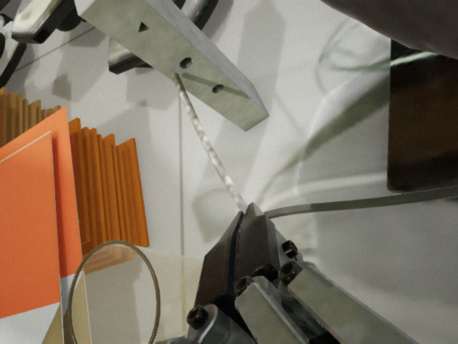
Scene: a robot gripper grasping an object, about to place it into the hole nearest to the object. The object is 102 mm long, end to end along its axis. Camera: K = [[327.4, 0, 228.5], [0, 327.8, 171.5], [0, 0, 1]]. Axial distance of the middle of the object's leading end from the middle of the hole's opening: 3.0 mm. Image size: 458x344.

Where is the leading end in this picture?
(174, 75)
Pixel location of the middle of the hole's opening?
(186, 63)
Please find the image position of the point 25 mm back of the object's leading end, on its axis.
(192, 107)
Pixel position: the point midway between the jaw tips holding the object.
(251, 207)
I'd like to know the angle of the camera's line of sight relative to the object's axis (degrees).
45
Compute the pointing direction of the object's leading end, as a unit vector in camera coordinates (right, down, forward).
[-0.43, -0.79, 0.44]
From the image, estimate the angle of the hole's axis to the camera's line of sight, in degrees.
46
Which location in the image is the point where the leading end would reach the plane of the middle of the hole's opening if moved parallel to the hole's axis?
(173, 71)
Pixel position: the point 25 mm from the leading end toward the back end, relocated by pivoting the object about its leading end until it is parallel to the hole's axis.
(189, 110)
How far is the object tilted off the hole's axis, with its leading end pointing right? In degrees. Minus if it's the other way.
-5
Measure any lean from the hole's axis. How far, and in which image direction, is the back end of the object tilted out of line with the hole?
5° to the right
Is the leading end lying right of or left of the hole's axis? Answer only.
Left
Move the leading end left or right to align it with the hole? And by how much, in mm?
8 mm right
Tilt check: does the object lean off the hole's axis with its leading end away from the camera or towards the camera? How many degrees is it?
2 deg away
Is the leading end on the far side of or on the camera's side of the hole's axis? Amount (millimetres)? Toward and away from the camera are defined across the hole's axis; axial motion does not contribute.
2 mm to the far side
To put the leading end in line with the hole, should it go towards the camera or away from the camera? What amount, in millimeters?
2 mm towards
